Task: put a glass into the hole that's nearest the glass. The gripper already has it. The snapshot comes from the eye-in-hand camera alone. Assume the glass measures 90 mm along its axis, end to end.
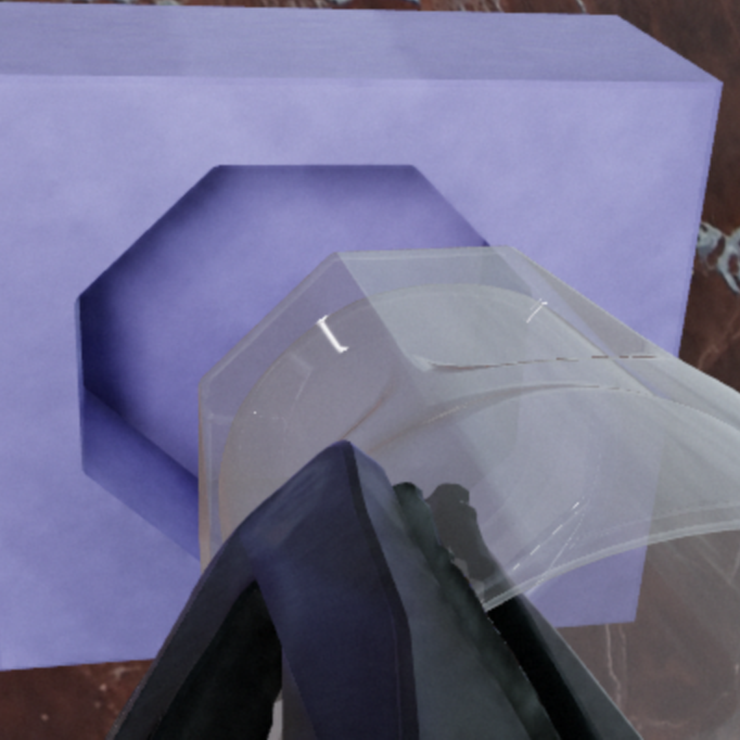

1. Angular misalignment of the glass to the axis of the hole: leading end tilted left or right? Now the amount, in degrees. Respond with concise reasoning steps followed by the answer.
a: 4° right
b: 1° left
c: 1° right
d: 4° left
Leading end at (407, 441)
30 mm back along its center line: (468, 551)
If it were straight, that would be at (454, 555)
The difference has a component of 14.7 px right
At about 7.83 px/mm, that's 14.7 / 7.83 = 1.9 mm
Its back end leans asin(1.9 / 30) = 4° that way, so its leading end points left
Answer: d

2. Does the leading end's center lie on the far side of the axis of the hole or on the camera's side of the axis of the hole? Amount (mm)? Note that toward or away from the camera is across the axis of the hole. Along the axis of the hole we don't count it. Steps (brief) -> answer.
Leading end at (407, 441), hole at (308, 380)
Gap along the axis ≈ 18.5 mm
Pushed straight in, it lands at (383, 385)
Its miss has a component of 30.2 px away from the camera
Scale that way ≈ 5.59 px/mm
Offset = 30.2 / 5.59 = 5.4 mm
Answer: far side, 5.4 mm

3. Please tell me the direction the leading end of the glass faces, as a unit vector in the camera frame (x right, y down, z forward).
[-0.26, -0.42, 0.87]
